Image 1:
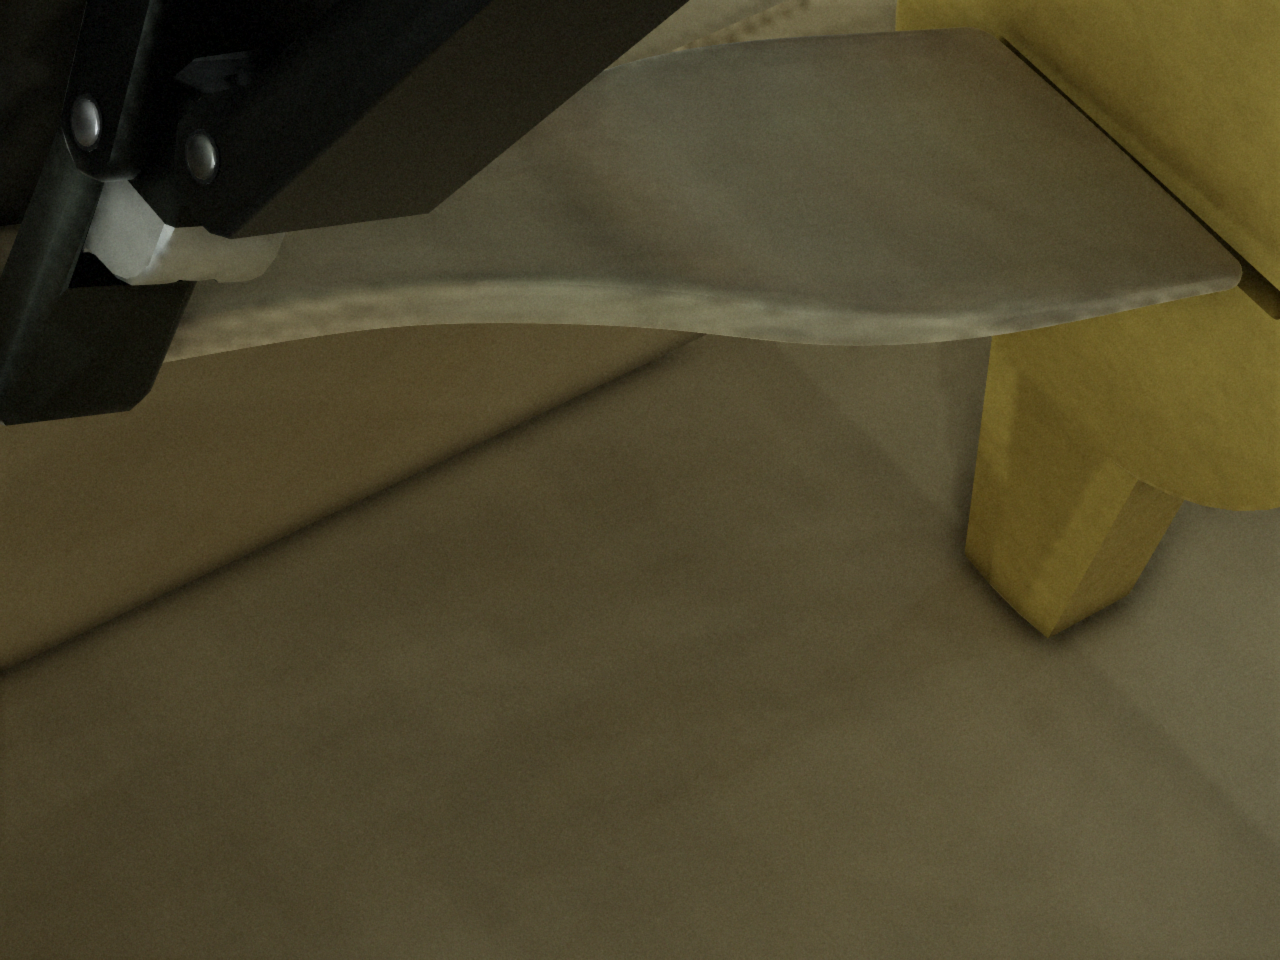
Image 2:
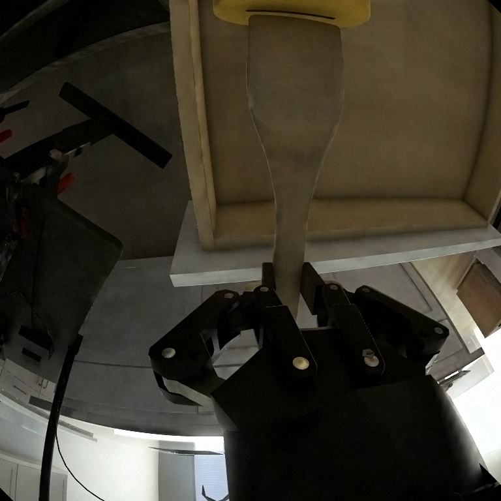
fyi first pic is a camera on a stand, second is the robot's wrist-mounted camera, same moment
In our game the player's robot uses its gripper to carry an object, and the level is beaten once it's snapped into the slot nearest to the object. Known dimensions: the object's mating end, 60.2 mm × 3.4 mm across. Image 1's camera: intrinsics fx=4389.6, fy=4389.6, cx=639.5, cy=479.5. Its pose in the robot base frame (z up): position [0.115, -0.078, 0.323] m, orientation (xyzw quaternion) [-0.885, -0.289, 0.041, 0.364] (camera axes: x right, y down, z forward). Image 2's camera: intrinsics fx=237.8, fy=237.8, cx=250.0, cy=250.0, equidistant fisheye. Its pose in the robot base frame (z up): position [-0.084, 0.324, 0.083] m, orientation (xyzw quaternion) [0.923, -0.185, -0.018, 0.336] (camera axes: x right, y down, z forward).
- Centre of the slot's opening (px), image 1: (1134, 174)
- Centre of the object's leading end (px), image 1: (1115, 151)
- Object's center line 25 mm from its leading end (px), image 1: (987, 169)
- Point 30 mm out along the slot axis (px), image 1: (975, 250)
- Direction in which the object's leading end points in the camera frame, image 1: [0.76, -0.14, 0.64]
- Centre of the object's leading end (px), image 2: (295, 17)
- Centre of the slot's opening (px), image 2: (292, 12)
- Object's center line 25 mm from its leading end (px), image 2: (296, 48)
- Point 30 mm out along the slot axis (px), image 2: (292, 50)
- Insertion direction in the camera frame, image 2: [-0.03, -0.77, -0.63]
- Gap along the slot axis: 0.63 cm
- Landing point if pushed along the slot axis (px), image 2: (295, 9)
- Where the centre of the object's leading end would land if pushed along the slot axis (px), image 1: (1148, 136)

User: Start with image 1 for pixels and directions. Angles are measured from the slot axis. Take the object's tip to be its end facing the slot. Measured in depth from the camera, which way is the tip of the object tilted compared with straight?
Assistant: Away from the camera

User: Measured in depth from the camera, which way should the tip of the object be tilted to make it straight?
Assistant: Toward the camera

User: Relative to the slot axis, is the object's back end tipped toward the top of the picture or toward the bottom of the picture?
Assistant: Up

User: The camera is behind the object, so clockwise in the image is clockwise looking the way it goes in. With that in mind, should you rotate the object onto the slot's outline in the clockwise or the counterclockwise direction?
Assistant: Rotate it in the clockwise direction.

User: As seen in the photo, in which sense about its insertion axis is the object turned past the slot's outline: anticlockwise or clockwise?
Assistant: anticlockwise

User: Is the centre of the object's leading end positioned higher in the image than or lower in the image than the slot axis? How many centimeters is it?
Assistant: 0.39 cm higher

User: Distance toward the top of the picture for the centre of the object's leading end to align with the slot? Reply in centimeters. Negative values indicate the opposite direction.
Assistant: -0.39

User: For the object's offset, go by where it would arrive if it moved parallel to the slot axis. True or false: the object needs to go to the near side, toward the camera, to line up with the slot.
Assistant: False

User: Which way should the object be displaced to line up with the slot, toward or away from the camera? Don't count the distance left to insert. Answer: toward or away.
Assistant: away
